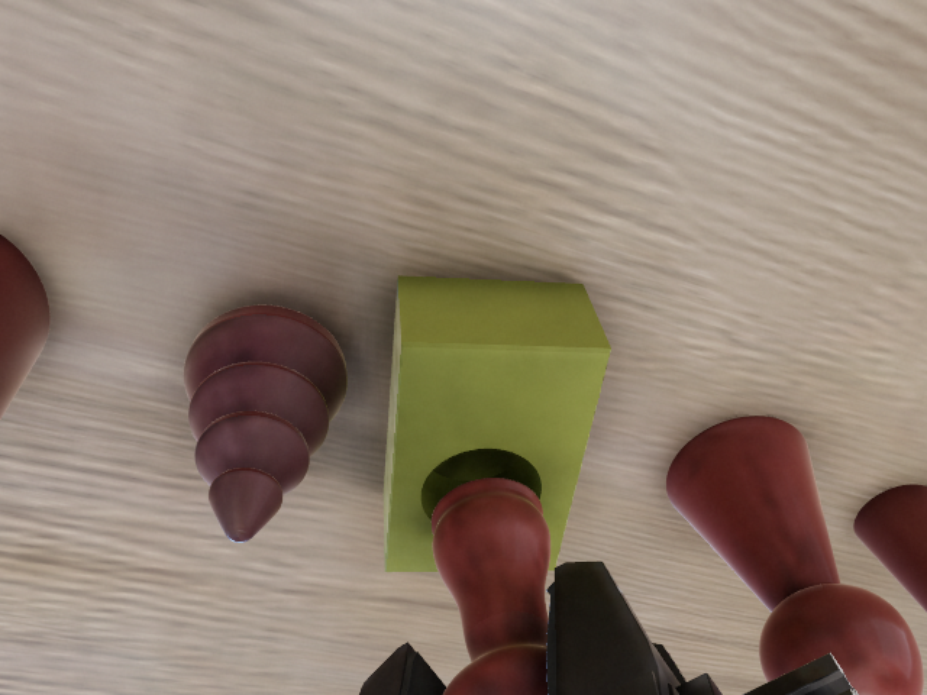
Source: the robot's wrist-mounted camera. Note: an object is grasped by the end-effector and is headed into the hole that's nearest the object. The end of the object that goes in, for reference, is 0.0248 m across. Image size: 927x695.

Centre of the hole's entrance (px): (481,494)
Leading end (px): (486,517)
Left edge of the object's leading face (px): (431,526)
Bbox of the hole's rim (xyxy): [421, 448, 541, 536]
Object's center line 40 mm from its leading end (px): (515,682)
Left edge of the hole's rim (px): (421,503)
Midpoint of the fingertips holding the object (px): (513,650)
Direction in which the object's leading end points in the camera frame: [-0.10, -0.55, 0.83]
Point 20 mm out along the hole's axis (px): (493,567)
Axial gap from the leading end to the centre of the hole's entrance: 0.003 m
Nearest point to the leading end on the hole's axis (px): (482,502)
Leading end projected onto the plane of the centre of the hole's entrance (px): (485,508)

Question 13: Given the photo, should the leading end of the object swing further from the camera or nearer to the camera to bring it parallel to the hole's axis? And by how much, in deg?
Nearer, 1.4°

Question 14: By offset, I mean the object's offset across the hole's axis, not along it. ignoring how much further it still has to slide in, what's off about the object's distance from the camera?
it's too far

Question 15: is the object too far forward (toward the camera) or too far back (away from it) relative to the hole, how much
too far back, 5 mm

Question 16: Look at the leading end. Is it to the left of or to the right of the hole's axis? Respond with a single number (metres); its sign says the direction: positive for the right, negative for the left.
0.000
